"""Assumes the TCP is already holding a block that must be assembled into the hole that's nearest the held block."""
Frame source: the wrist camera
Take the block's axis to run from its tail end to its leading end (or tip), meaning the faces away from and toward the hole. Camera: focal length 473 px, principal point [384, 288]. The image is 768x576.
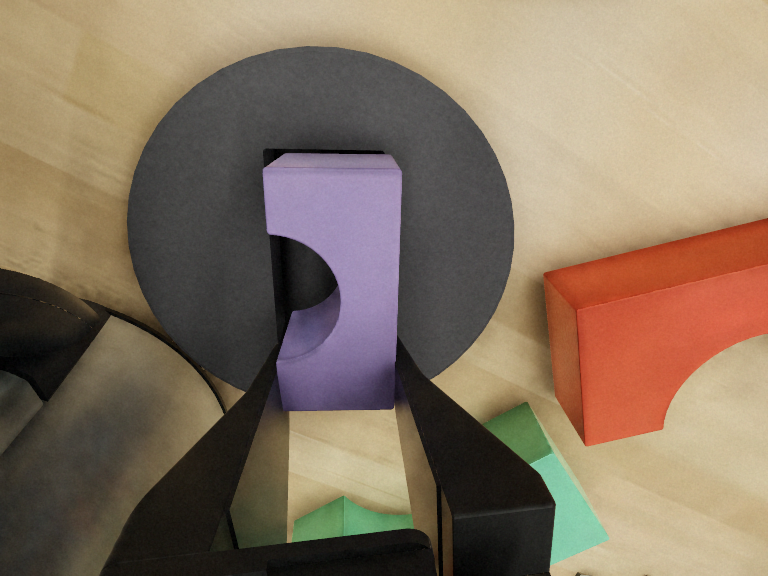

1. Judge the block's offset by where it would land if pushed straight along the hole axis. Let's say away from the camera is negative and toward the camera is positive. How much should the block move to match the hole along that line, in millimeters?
-2.3 mm

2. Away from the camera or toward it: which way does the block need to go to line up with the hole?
away

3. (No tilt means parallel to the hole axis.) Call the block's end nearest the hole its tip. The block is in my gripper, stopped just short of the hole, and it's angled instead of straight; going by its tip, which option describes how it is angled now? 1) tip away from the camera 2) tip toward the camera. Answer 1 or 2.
1

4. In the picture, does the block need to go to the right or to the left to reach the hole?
It needs to go to the left.

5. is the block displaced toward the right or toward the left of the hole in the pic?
toward the right

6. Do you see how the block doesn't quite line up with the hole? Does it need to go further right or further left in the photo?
It needs to go further left.
